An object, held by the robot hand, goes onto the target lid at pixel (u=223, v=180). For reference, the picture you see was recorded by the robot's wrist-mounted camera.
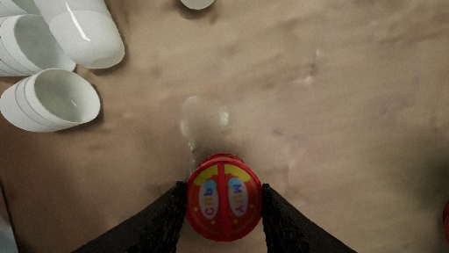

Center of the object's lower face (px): (223, 196)
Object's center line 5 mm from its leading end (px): (223, 199)
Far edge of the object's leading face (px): (223, 236)
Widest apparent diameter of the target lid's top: 56 px
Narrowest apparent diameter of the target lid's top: 55 px
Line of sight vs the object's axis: 22°
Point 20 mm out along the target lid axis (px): (222, 189)
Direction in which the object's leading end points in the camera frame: [0.00, 0.04, 1.00]
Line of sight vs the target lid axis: 18°
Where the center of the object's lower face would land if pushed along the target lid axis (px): (223, 178)

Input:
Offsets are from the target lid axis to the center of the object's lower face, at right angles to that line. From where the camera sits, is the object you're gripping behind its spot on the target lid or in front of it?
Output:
In front
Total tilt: 1°
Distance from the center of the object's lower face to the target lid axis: 2.6 mm
